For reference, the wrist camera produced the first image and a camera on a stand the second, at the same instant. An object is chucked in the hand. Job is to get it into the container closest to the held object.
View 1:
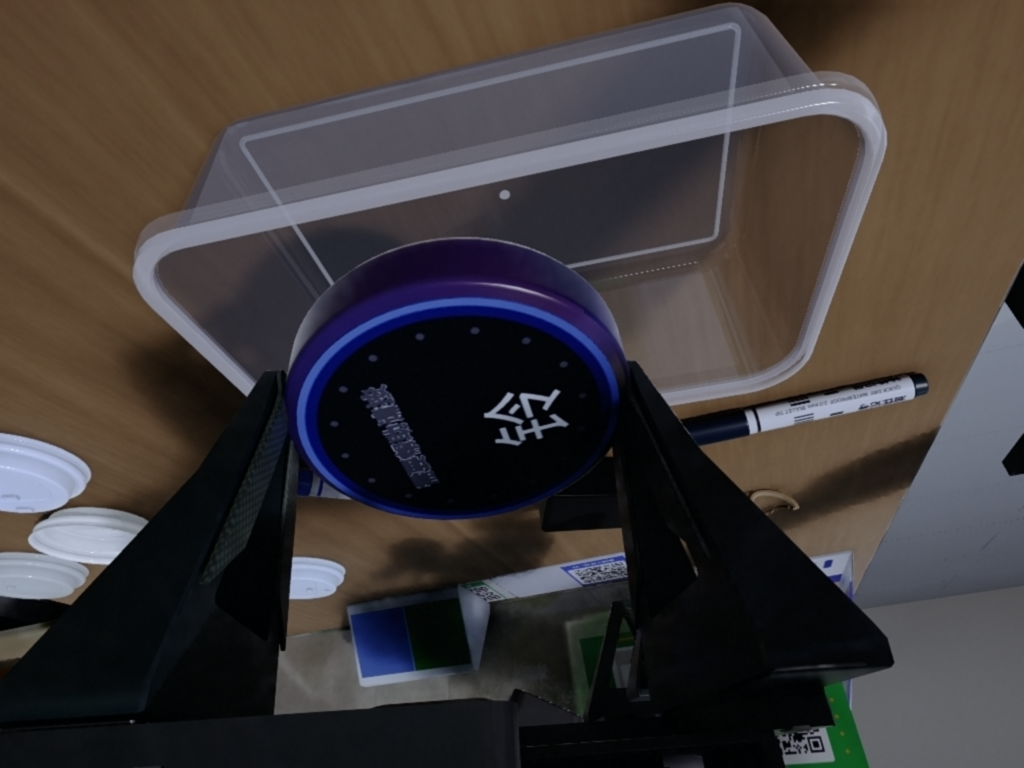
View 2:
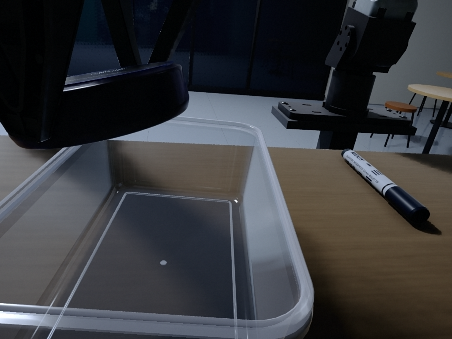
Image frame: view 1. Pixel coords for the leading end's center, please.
(459, 368)

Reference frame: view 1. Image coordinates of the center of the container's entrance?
(518, 334)

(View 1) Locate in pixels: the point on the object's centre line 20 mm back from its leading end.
(461, 422)

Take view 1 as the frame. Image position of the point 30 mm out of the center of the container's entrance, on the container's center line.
(527, 415)

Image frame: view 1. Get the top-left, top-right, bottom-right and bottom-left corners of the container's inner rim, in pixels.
(113, 263), (895, 97), (794, 382), (320, 459)

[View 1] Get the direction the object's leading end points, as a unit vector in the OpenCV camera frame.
[-0.09, -0.66, 0.75]

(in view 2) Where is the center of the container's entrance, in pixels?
(166, 167)

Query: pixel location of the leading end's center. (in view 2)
(108, 120)

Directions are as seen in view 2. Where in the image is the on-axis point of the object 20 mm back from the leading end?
(96, 77)

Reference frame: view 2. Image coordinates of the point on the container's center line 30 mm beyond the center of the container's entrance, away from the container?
(168, 114)

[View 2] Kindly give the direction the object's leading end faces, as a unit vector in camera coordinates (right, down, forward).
[0.15, 0.92, 0.37]

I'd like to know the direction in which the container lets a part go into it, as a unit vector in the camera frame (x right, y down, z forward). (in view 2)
[-0.11, 0.90, 0.43]

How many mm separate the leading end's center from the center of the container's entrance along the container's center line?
28.1 mm

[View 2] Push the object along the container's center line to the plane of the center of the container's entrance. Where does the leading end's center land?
(111, 174)

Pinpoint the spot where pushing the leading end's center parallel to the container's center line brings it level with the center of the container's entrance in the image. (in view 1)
(456, 288)

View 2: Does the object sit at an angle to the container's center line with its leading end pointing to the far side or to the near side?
Near side

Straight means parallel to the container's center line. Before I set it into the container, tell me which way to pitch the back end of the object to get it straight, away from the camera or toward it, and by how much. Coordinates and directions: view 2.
Toward the camera by 7.1°

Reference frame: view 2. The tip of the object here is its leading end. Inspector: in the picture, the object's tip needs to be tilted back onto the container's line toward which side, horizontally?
Left

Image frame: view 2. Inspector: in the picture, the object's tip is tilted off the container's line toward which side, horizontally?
Right

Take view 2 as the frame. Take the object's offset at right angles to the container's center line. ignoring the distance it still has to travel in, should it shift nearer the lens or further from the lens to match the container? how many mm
further from the lens, 7.2 mm

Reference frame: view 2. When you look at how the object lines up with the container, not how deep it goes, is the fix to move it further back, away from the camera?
Yes

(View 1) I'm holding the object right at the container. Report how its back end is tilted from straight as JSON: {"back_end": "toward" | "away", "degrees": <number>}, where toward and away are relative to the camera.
{"back_end": "toward", "degrees": 15.3}
